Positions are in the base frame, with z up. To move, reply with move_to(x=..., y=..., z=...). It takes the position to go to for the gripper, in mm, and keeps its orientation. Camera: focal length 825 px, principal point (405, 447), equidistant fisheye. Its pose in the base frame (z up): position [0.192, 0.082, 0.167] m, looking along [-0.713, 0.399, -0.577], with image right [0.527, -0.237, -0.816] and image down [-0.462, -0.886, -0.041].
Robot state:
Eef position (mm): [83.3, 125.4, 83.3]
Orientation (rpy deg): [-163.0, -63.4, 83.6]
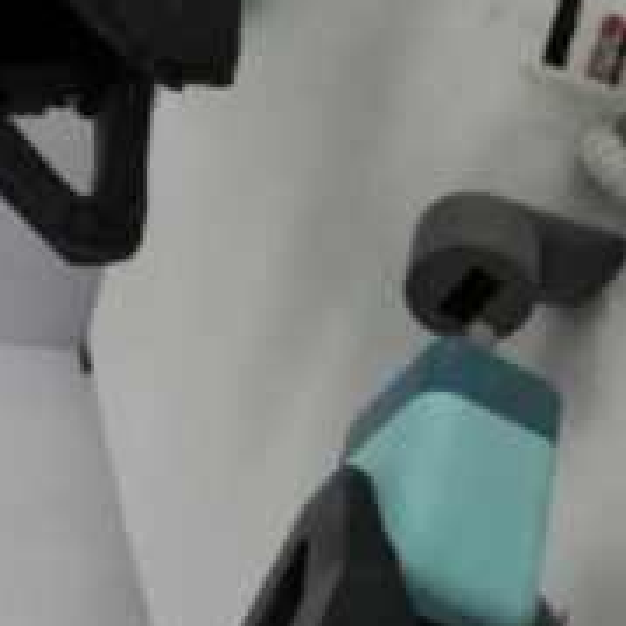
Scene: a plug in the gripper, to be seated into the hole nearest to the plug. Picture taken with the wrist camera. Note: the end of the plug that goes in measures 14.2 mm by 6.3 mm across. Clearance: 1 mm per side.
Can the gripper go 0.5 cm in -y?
move_to(x=83.3, y=120.4, z=83.3)
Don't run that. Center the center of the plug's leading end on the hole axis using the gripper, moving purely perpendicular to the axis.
move_to(x=74.9, y=123.2, z=78.9)
